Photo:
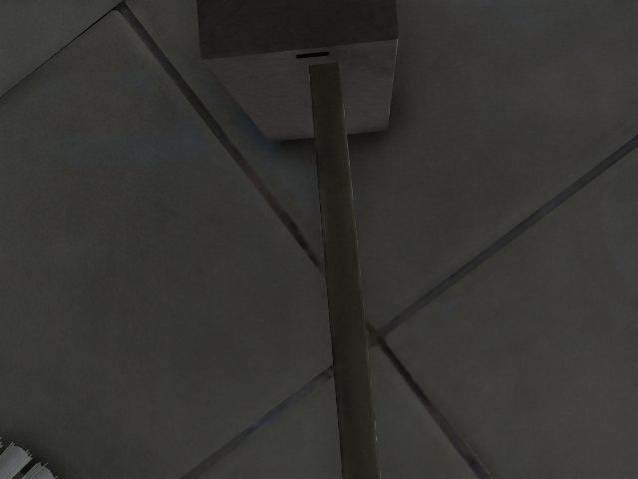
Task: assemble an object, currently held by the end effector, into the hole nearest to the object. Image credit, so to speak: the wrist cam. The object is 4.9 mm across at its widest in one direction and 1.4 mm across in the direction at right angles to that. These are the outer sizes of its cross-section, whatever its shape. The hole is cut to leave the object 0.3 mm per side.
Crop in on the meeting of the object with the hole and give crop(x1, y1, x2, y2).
crop(220, 30, 460, 270)
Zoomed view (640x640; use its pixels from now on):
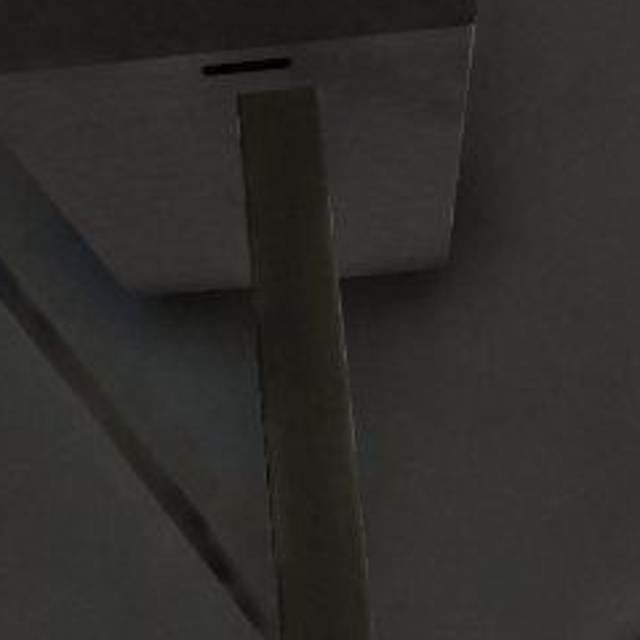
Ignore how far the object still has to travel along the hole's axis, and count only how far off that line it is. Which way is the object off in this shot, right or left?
It's off to the right.
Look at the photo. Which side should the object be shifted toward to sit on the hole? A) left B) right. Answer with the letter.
A
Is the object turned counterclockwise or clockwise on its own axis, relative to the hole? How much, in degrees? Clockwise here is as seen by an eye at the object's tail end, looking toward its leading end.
0.3° clockwise
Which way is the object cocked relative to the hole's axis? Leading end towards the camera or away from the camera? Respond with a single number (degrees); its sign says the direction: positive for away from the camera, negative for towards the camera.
13.9
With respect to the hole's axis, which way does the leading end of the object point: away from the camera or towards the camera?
Away
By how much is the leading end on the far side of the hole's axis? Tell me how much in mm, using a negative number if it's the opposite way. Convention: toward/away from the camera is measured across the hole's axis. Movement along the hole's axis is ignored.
-4.2
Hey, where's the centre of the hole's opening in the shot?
(246, 66)
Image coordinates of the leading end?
(277, 95)
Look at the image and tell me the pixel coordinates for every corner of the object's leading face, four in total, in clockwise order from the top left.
(234, 94), (318, 84), (320, 96), (237, 106)
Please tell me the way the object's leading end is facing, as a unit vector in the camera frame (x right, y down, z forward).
[-0.08, -0.95, 0.29]
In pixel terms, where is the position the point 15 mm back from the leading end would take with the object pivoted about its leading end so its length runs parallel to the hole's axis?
(298, 349)
